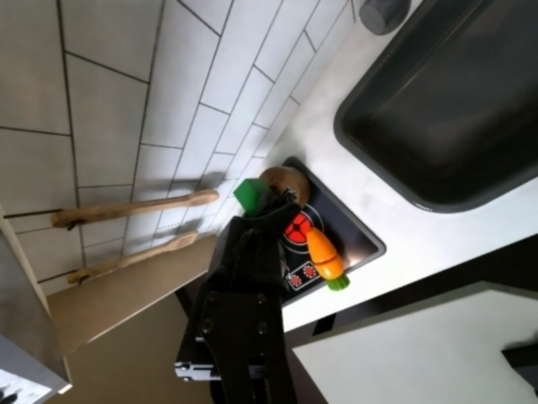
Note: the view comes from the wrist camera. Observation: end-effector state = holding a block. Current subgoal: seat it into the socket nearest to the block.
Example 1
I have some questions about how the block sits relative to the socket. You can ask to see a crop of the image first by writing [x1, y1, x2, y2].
[220, 140, 320, 240]
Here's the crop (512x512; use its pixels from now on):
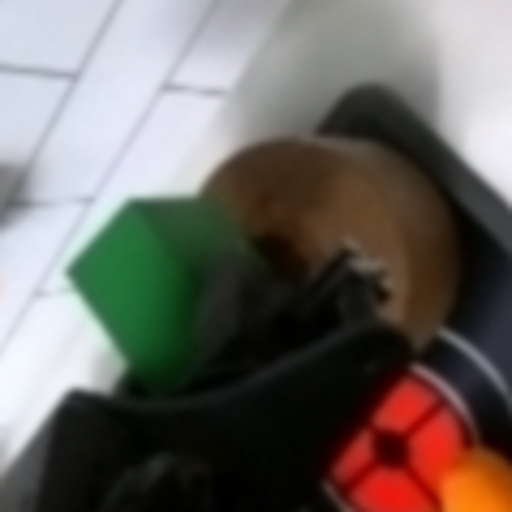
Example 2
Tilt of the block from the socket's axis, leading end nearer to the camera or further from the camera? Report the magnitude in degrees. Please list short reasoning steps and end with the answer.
Leading end at [224, 283]
30 mm back along its center line: [159, 299]
If it were straight, that would be at [148, 300]
The difference has a component of 10.2 px nearer to the camera
At about 3.28 px/mm, that's 10.2 / 3.28 = 3.1 mm
Its rear end leans asin(3.1 / 30) = 6° that way, so its leading end points further from the camera
So: 6 degrees further
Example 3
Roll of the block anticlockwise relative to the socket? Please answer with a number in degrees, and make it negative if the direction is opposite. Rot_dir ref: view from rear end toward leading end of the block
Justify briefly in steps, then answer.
Across its leading end, its midline runs from [182, 226] to [268, 342]
Matched to the socket, that would run from [178, 230] to [272, 337]
So it's rolled about 6° clockwise
So: -6
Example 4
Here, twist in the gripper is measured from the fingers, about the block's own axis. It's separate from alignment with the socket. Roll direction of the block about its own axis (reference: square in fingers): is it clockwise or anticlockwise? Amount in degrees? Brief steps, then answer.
Across its leading end, its midline runs from [182, 226] to [268, 342]
Square in the fingers, that would run from [177, 232] to [273, 336]
So it's rolled about 7° clockwise
So: 7 degrees clockwise
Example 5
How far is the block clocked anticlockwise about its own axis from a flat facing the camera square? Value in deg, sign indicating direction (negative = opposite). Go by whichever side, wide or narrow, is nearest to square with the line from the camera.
26
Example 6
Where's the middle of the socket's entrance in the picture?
[282, 274]
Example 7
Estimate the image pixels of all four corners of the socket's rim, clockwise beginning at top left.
[266, 188], [359, 293], [297, 358], [212, 257]
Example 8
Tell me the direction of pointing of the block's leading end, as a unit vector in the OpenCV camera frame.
[0.47, -0.16, 0.87]
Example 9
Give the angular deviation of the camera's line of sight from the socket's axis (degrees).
33
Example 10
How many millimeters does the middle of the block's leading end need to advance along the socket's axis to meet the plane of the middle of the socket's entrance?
27.4 mm
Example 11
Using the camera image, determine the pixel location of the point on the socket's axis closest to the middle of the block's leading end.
[226, 287]
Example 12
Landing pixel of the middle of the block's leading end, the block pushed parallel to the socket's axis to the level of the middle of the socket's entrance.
[280, 270]
